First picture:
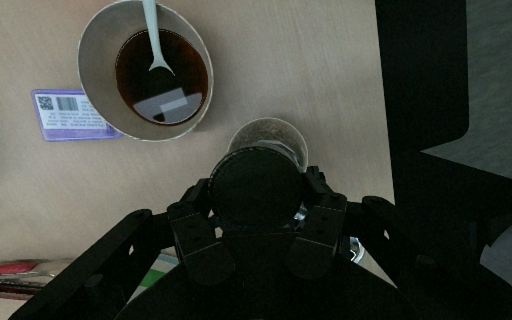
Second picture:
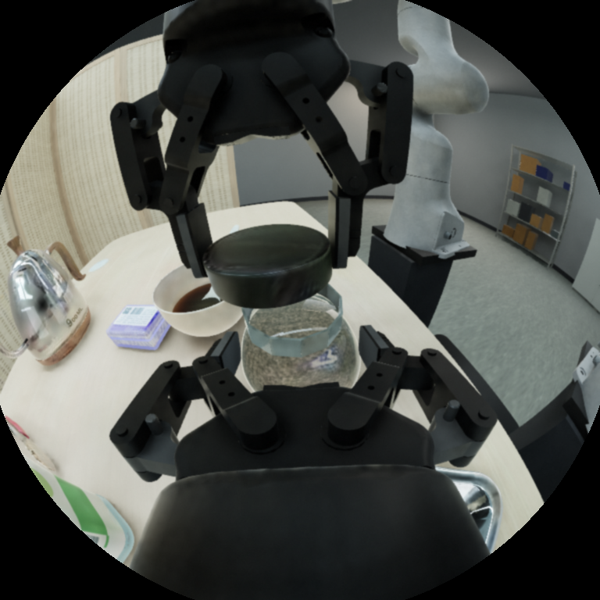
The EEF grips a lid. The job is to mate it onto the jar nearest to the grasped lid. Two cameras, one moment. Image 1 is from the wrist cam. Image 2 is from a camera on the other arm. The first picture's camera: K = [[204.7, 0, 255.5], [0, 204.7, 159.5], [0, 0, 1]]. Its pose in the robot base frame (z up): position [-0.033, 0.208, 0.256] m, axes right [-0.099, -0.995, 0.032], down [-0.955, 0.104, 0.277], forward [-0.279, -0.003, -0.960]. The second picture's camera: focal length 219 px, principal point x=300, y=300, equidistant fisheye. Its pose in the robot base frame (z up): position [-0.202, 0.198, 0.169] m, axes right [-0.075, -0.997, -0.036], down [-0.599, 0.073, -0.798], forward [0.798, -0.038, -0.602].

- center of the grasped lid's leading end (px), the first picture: x=256, y=184
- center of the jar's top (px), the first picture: x=268, y=177
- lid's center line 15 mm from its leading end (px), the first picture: x=257, y=192
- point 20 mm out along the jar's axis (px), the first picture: x=270, y=186
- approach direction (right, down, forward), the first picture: [-0.03, -0.28, 0.96]
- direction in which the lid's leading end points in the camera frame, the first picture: [-0.03, -0.28, 0.96]
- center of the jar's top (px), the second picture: x=292, y=302
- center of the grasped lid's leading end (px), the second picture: x=271, y=270
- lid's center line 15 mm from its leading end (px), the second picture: x=268, y=246
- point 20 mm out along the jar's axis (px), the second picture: x=290, y=273
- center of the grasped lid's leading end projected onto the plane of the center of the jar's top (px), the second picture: x=274, y=300
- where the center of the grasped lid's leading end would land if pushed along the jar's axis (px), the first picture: x=256, y=175
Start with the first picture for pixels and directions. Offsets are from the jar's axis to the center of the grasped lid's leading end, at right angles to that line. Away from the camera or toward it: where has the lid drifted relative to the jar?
Toward it
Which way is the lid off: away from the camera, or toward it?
toward
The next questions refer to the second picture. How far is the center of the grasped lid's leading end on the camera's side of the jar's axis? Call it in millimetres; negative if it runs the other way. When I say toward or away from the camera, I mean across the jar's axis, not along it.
-4
